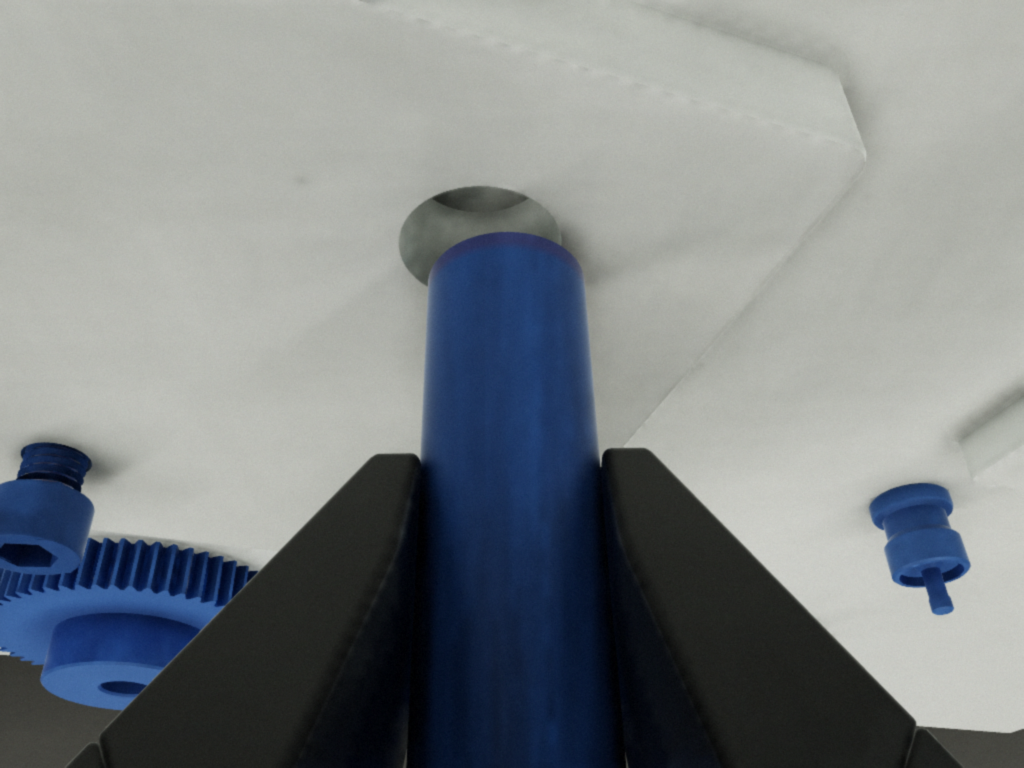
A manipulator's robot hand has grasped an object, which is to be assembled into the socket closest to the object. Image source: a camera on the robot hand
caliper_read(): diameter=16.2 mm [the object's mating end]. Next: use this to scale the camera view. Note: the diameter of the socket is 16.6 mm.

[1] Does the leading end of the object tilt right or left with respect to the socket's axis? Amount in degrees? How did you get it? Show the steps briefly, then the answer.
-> Leading end at (506, 283)
30 mm back along its center line: (512, 550)
If it were straight, that would be at (514, 550)
The difference has a component of 1.9 px left
At about 11.77 px/mm, that's 1.9 / 11.77 = 0.2 mm
Its rear end leans asin(0.2 / 30) = 0° that way
Answer: 0°
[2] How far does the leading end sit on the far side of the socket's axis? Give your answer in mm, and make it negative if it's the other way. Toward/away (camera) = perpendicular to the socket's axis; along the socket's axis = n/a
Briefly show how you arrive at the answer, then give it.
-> Leading end at (506, 283), socket at (480, 247)
Gap along the axis ≈ 3.5 mm
Pushed straight in, it lands at (505, 257)
Its miss has a component of 10.6 px to the far side
Scale that way ≈ 6.54 px/mm
Offset = 10.6 / 6.54 = 1.6 mm
Answer: +1.6
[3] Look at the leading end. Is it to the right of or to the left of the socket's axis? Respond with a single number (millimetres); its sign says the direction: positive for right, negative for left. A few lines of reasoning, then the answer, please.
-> Leading end at (506, 283), socket at (480, 247)
Gap along the axis ≈ 3.5 mm
Pushed straight in, it lands at (505, 257)
Its miss has a component of 24.8 px right
Scale that way ≈ 9.51 px/mm
Offset = 24.8 / 9.51 = 2.6 mm
Answer: +2.6
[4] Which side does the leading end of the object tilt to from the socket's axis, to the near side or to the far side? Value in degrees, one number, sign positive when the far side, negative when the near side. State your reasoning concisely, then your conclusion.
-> If it were straight, the object would be seen about 49° from end-on
It's seen about 49° from end-on
Its rear end leans 49 - 49 = 0°
Answer: 0
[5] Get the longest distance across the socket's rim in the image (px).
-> 162 px
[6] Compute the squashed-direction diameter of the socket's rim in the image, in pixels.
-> 110 px
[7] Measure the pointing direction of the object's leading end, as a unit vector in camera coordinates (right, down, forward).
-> [-0.02, -0.82, 0.57]
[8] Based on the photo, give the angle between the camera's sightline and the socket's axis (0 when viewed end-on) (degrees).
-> 47°
